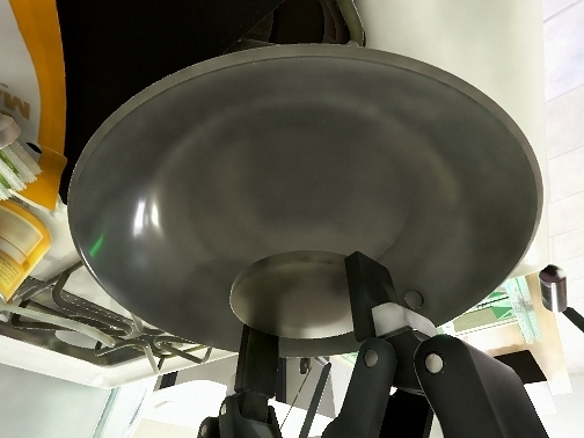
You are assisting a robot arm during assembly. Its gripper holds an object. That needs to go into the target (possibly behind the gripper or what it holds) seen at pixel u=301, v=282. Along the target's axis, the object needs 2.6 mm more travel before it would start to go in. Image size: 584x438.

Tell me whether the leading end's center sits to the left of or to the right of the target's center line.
Right

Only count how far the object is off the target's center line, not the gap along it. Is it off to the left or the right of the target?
right

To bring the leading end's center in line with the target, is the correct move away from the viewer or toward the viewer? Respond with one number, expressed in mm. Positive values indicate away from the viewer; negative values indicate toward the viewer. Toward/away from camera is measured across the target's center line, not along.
-10

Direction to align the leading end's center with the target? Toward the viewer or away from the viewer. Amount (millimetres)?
Toward, 10 mm
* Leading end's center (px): (306, 296)
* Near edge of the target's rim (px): (289, 55)
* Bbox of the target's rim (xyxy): [78, 58, 533, 356]
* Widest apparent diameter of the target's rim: 456 px
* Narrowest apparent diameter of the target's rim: 297 px
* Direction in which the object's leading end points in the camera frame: [0.01, -0.70, 0.71]
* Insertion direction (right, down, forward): [0.01, -0.70, 0.71]
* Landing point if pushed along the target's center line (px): (305, 292)
